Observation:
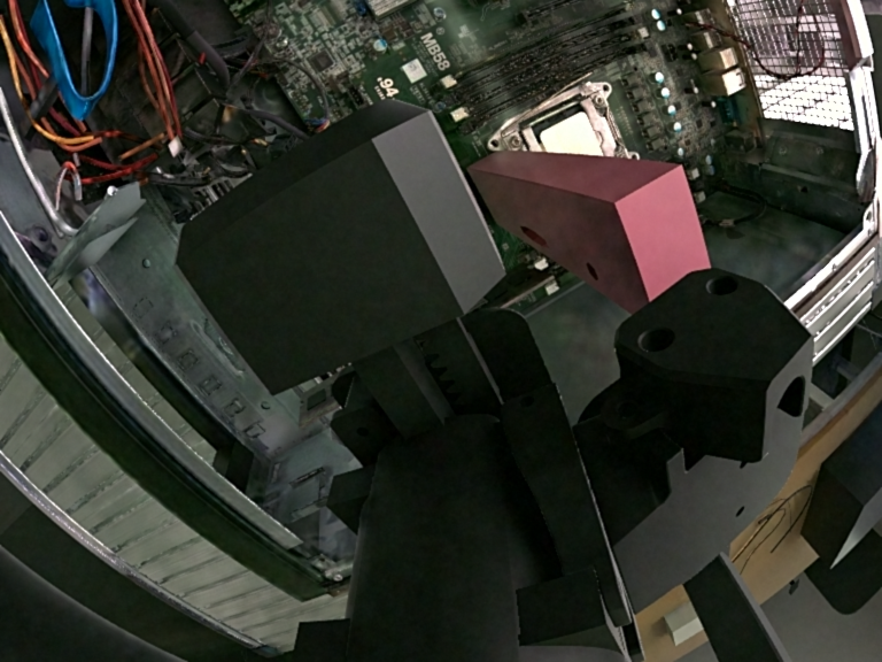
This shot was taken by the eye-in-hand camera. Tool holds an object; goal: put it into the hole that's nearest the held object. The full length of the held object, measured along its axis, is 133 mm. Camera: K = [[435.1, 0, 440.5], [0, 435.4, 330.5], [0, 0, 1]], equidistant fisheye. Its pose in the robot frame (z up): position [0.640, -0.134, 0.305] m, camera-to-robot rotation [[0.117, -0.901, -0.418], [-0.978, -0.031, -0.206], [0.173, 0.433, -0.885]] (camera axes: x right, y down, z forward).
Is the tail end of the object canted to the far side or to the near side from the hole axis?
Near side
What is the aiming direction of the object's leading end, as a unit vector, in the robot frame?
[0.54, -0.83, -0.12]
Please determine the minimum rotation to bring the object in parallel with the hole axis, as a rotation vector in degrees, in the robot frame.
[-6, -4, 4]
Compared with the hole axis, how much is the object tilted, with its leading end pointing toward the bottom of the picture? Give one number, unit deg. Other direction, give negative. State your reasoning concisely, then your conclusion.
Leading end at (538, 269)
50 mm back along its center line: (450, 321)
If it were straight, that would be at (449, 321)
The difference has a component of 0.4 px toward the top of the picture
At about 2.1 px/mm, that's 0.4 / 2.1 = 0.2 mm
Its tail end leans asin(0.2 / 50) = 0° that way
Answer: 0
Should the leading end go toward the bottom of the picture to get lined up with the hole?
No
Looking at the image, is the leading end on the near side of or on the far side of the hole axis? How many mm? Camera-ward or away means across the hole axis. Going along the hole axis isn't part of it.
Hard to tell from this view: probably between 7.0 mm to the near side and 5.0 mm to the far side. A closer look or another angle would help.
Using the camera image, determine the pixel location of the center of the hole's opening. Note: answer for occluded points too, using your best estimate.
(533, 236)
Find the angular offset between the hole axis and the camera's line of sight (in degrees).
78 deg
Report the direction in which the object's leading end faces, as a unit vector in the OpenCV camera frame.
[0.86, -0.51, 0.06]
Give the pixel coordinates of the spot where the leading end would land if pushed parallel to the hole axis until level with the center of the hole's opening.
(550, 261)
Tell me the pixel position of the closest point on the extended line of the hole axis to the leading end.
(521, 243)
